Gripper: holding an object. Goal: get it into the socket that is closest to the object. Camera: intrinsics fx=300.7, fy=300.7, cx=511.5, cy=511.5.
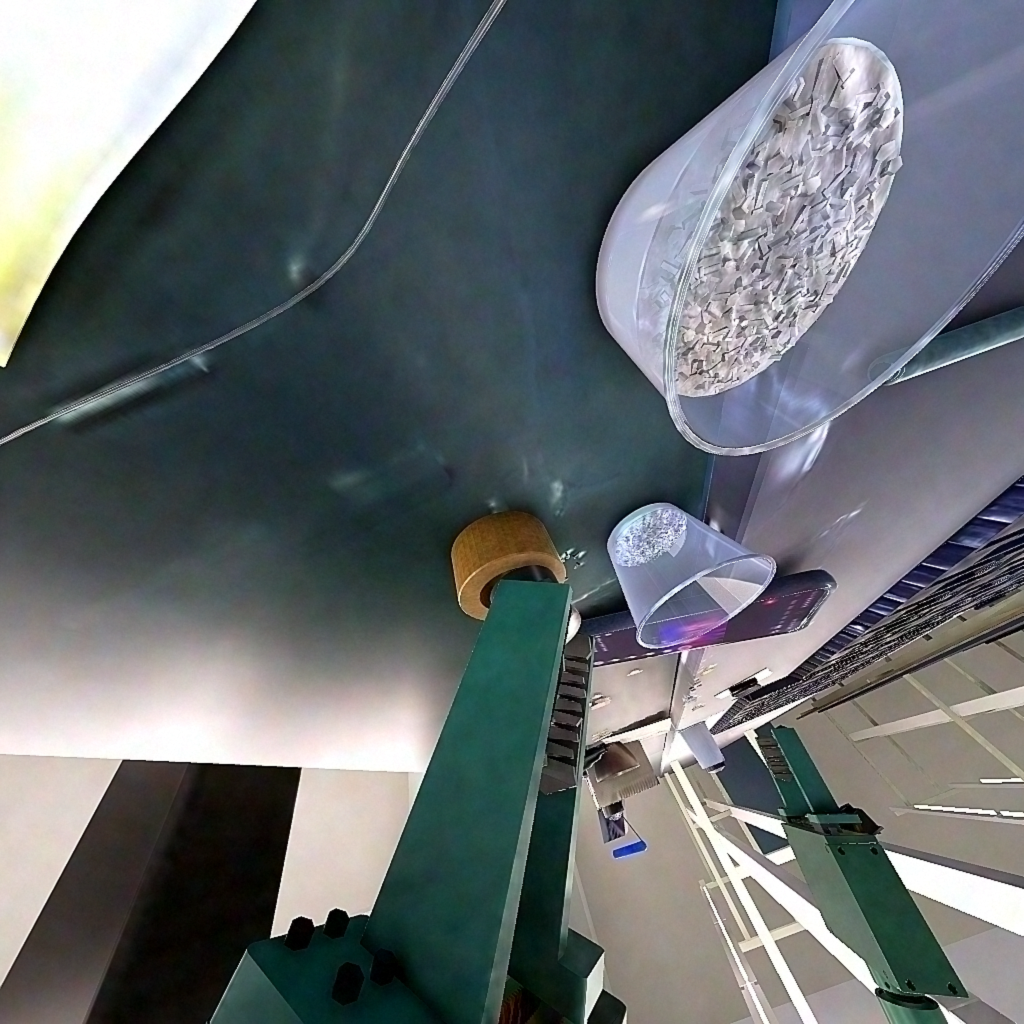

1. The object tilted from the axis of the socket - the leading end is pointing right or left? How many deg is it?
left, 3°
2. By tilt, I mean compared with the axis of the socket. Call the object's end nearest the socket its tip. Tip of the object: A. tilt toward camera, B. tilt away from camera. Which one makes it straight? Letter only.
A
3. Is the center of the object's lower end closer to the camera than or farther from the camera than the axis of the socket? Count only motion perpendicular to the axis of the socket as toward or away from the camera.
closer
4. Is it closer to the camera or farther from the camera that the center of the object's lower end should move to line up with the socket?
farther
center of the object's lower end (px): [523, 588]
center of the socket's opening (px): [514, 590]
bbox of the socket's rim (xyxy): [479, 567, 547, 610]
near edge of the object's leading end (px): [515, 566]
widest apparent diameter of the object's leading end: 69 px
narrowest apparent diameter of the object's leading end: 42 px
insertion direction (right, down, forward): [-0.26, -0.65, 0.72]
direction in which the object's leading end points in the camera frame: [-0.29, -0.57, 0.77]
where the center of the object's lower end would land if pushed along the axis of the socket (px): [521, 584]
